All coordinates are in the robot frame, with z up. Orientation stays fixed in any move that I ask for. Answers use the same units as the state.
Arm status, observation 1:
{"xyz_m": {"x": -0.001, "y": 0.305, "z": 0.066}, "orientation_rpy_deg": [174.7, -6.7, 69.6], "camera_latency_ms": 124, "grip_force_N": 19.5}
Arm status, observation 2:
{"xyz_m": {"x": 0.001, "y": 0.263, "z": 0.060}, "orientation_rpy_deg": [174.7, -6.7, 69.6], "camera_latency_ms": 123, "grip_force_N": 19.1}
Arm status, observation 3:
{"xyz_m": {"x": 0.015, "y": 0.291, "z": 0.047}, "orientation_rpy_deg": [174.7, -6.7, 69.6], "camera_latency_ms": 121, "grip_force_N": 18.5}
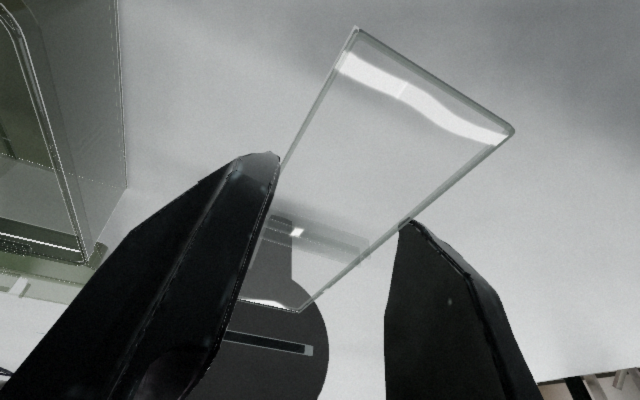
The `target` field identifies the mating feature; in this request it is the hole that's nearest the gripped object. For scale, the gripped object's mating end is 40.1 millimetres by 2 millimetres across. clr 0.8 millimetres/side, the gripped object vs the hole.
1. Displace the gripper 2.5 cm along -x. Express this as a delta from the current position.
{"x": -0.025, "y": 0.000, "z": 0.000}
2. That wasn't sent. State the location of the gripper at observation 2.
{"x": 0.001, "y": 0.263, "z": 0.060}
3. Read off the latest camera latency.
121 ms
